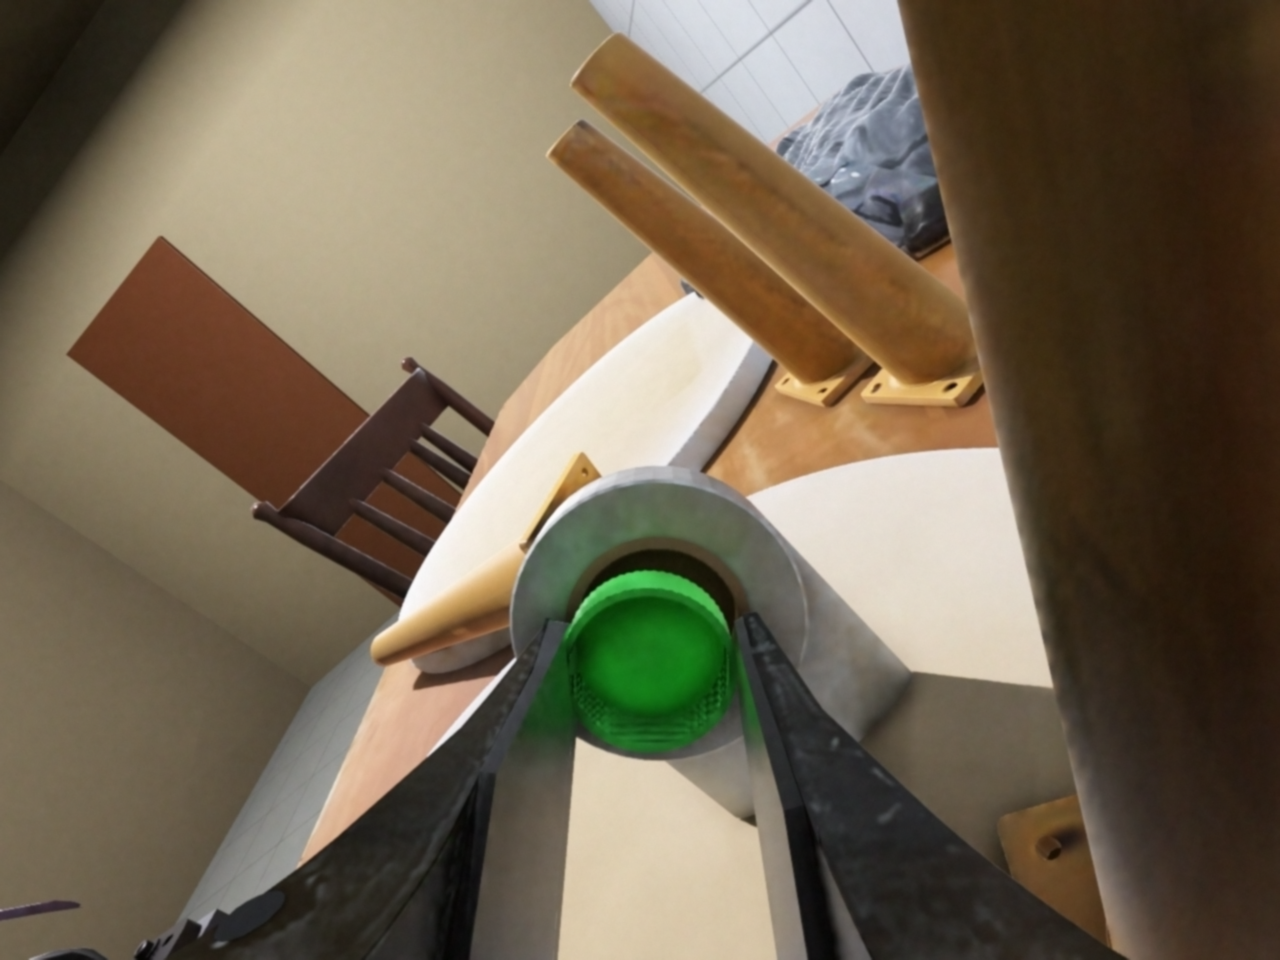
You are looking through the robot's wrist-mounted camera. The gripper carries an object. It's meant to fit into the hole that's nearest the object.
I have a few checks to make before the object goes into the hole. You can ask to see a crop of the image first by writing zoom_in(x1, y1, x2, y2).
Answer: zoom_in(570, 540, 860, 830)
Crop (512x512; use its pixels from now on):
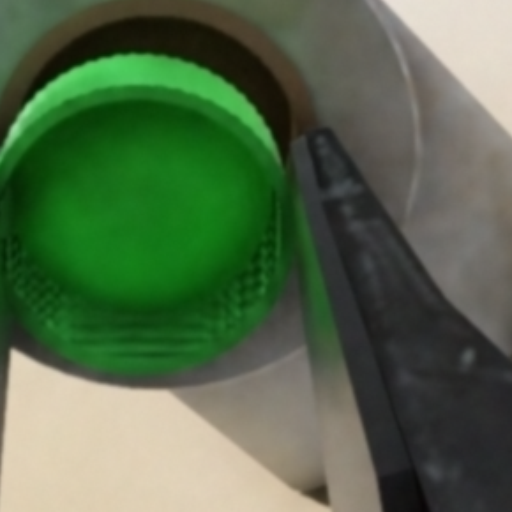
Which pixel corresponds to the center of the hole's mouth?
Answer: [155, 153]
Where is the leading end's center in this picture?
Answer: [140, 184]
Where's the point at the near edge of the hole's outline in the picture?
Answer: [156, 15]
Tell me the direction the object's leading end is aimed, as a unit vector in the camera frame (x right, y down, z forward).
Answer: [0.02, -0.20, 0.98]
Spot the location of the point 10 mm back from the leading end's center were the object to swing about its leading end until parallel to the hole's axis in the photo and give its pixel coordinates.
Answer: [139, 223]
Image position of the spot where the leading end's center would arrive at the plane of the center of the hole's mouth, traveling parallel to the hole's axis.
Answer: [140, 172]
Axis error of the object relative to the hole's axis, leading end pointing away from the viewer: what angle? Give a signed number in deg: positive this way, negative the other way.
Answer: -1
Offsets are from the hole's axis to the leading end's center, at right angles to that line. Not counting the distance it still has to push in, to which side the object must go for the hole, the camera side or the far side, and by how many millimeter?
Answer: To the camera side, 2 mm.
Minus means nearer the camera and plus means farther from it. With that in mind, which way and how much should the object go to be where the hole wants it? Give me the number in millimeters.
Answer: -2 mm
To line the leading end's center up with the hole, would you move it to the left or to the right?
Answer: Right
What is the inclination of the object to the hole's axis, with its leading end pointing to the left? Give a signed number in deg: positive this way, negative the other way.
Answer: 0
